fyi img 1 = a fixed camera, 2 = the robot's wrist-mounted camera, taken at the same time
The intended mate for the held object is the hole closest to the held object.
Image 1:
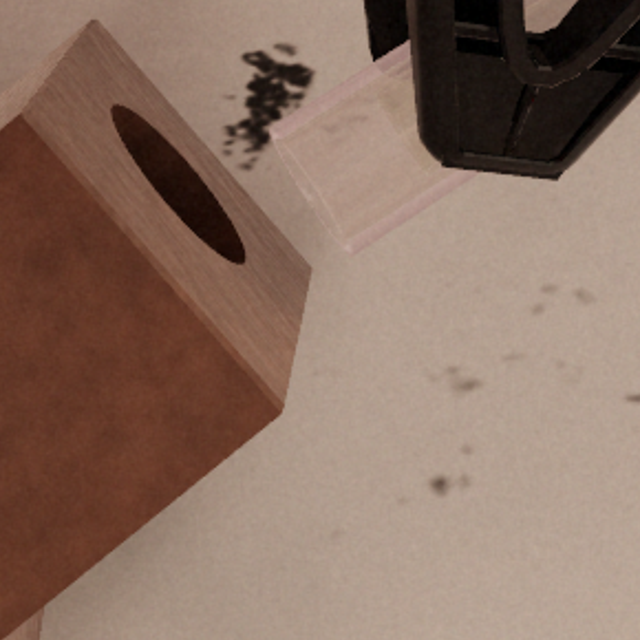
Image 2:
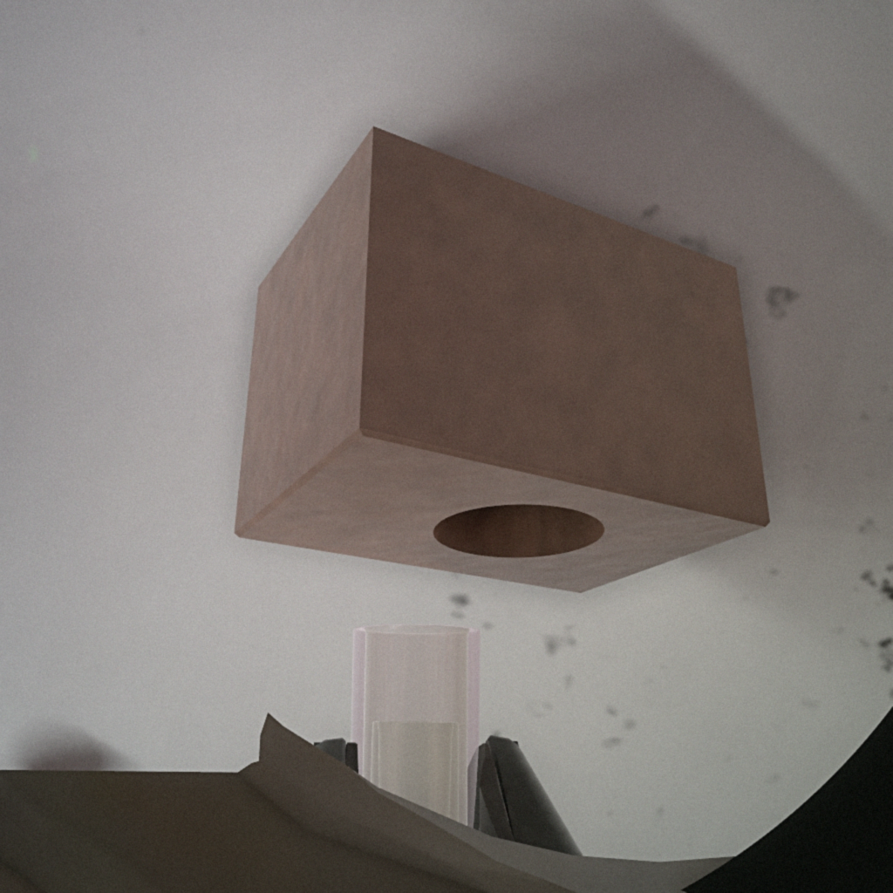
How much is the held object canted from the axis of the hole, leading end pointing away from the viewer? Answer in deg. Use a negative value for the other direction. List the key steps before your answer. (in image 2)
Leading end at x=417, y=629
10 mm back along its center line: x=415, y=716
If it were straight, that would be at x=415, y=715
The difference has a component of 1.7 px away from the viewer
At about 1.25 px/mm, that's 1.7 / 1.25 = 1.4 mm
Its rear end leans asin(1.4 / 10) = 8° that way, so its leading end points toward the viewer
So: -8

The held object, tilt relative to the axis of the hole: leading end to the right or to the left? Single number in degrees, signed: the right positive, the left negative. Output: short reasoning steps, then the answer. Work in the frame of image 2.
Leading end at x=417, y=629
10 mm back along its center line: x=415, y=716
If it were straight, that would be at x=415, y=715
The difference has a component of 0.3 px to the left
At about 8.64 px/mm, that's 0.3 / 8.64 = 0.0 mm
Its rear end leans asin(0.0 / 10) = 0° that way
So: 0

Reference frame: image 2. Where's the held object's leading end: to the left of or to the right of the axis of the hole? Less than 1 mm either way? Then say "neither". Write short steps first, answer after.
Leading end at x=417, y=629, hole at x=518, y=533
Gap along the axis ≈ 11.4 mm
Pushed straight in, it lands at x=418, y=537
Its miss has a component of 99.7 px to the left
Scale that way ≈ 8.15 px/mm
Offset = 99.7 / 8.15 = 12.2 mm
So: left

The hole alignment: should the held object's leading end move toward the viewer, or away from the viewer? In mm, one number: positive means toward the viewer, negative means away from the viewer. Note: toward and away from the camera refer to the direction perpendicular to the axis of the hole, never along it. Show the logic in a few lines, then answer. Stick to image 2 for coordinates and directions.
Image 2: leading end at x=417, y=629, hole at x=518, y=533
Image 1: leading end at x=310, y=192, hole at x=179, y=184
Let g be the gap along the axis, d the offset away from image 2's camera, and s the offset to the right in image 2
s ≈ -12.2 mm
In image 2 it looks 11.2 mm out along the axis: 0.95 g + 0.31 d + 0.02 s = 11.2
In image 1 it looks 8.8 mm across the axis (down is positive): 0.8 d - 0.6 s = 8.8
Solving: g = 11.4 mm, d = 1.9 mm
So: 1.9

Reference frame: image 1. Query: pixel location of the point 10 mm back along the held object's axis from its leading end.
x=395, y=137

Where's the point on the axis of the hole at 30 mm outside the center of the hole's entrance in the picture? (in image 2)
x=524, y=795

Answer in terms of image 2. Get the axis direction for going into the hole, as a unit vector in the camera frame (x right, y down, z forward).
[0.01, -0.92, 0.39]

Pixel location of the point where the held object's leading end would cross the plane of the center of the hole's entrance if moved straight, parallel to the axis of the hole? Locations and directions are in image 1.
x=222, y=264

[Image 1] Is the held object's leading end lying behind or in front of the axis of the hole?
in front

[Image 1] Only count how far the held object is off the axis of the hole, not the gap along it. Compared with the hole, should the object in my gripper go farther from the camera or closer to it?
It should go farther from the camera.
